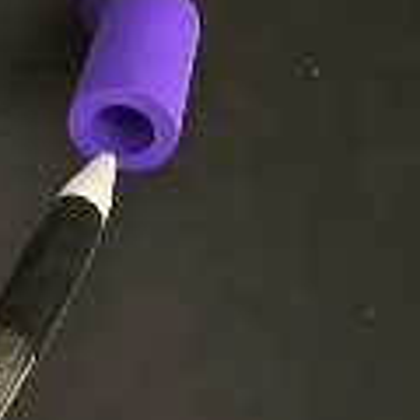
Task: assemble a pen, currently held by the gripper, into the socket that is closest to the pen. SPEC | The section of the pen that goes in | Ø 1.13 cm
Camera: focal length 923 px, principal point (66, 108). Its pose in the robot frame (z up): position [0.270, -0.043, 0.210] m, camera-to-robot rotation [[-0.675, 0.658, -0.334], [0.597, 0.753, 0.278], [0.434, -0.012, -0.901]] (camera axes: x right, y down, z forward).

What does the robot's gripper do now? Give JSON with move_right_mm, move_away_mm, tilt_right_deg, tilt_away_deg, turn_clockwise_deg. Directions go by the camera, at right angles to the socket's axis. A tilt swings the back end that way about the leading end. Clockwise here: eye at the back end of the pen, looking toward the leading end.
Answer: {"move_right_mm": 1.3, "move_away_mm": -2.2, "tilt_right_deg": 8, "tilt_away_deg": 4, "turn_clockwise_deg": 0}

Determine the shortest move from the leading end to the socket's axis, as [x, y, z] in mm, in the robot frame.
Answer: [-1.4, -0.4, 2.1]

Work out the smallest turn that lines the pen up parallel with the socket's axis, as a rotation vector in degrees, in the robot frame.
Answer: [-5, -2, 8]
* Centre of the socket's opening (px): (121, 130)
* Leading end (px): (107, 159)
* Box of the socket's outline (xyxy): [89, 104, 154, 155]
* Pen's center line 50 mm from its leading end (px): (14, 334)
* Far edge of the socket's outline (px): (115, 153)
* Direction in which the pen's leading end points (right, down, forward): [0.34, -0.53, 0.77]
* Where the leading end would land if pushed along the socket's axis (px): (113, 136)
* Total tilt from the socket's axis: 9°
